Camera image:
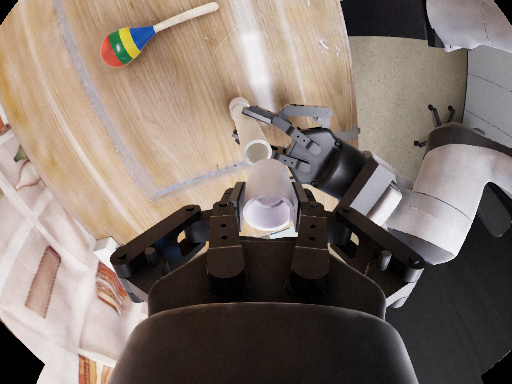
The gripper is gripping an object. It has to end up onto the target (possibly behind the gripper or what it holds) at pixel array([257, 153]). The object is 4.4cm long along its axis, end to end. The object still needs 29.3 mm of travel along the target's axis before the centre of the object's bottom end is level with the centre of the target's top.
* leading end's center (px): (268, 176)
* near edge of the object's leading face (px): (261, 159)
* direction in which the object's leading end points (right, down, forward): [0.04, -0.61, 0.79]
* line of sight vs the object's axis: 34°
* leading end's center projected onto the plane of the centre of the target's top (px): (261, 159)
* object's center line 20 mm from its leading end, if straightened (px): (273, 191)
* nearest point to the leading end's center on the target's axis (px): (263, 169)
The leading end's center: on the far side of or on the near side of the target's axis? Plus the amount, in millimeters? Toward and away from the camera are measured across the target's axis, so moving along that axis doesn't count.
8 mm to the far side
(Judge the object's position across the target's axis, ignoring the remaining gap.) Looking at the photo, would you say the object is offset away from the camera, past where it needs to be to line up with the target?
Yes
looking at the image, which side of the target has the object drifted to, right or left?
right
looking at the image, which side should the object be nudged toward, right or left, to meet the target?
left
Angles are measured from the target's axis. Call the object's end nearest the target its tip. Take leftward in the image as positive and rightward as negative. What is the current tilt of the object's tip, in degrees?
-11°
